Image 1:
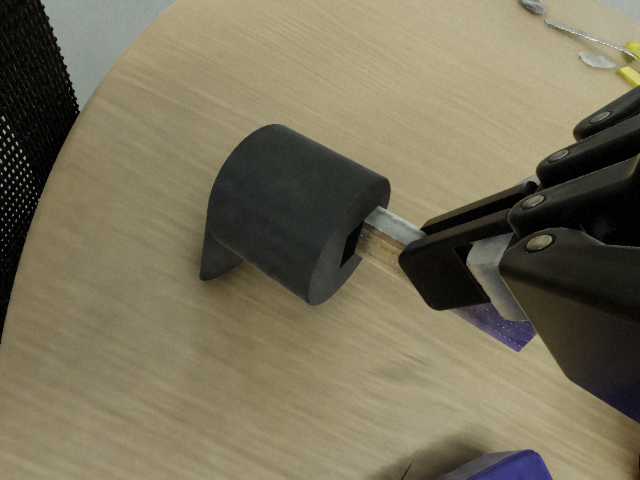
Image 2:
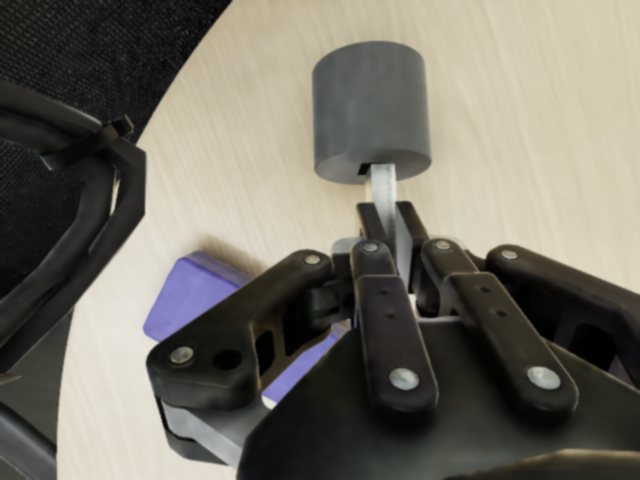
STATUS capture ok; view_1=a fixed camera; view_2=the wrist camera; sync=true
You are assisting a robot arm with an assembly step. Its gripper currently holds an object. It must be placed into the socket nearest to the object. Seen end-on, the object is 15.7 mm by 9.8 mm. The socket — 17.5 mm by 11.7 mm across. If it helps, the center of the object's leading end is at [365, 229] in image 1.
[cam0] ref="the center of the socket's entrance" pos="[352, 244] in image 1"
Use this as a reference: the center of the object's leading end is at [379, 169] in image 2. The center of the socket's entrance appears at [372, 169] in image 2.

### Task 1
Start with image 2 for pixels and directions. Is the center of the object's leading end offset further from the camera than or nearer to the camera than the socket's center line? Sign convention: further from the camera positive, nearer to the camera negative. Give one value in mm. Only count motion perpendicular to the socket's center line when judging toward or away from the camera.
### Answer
-7.9

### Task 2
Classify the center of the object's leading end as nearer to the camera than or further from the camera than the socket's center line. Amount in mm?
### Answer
nearer, 7.9 mm

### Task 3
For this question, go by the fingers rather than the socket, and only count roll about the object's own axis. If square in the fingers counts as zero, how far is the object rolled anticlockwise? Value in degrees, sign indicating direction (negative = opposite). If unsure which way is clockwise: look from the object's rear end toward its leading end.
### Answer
-2
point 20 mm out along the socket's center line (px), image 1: [401, 273]
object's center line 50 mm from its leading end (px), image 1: [506, 310]
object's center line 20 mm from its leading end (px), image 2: [381, 214]
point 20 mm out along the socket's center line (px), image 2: [374, 212]
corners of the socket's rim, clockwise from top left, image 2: [361, 163], [388, 162], [381, 174], [357, 175]
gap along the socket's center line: 2.7 mm
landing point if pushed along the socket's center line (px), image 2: [378, 162]
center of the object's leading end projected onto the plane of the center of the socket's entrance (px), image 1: [358, 225]
